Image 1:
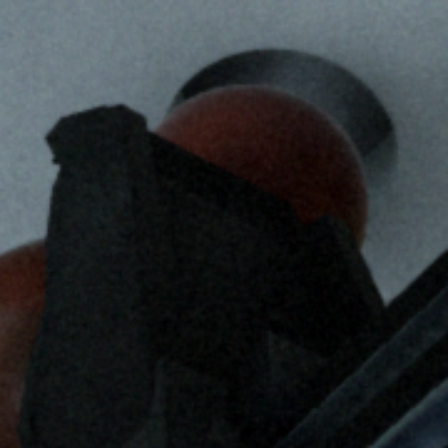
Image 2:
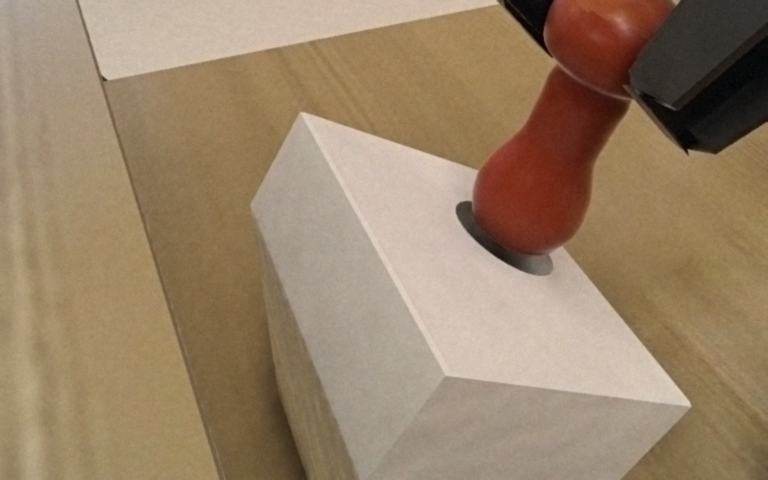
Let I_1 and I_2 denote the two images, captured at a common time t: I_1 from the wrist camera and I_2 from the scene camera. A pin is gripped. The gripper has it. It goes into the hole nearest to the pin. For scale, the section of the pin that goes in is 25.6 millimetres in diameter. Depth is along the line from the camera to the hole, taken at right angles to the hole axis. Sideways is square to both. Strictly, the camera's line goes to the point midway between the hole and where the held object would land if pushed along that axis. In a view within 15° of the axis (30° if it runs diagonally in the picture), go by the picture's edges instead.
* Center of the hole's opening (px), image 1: (277, 155)
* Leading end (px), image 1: (272, 176)
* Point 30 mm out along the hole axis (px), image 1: (246, 311)
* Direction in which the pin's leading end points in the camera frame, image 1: [0.43, -0.43, 0.79]
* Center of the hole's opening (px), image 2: (504, 237)
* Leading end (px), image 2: (515, 223)
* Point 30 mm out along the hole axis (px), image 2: (582, 130)
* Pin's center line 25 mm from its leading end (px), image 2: (564, 135)
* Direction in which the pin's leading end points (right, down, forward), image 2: [-0.30, 0.72, 0.62]
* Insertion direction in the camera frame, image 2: [-0.49, 0.76, 0.42]
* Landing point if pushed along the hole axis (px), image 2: (505, 237)
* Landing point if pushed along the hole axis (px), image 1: (276, 156)
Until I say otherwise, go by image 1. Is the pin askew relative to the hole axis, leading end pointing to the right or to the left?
Right
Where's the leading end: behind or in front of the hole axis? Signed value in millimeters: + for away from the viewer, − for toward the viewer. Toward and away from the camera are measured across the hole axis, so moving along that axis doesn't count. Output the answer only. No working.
0
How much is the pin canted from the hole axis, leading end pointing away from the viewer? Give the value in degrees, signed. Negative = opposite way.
4
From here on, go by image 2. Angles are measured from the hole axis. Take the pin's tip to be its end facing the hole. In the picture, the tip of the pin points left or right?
right
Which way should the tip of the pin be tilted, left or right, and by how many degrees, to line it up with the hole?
Left, 6 degrees
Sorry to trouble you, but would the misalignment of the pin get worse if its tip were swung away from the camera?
Yes
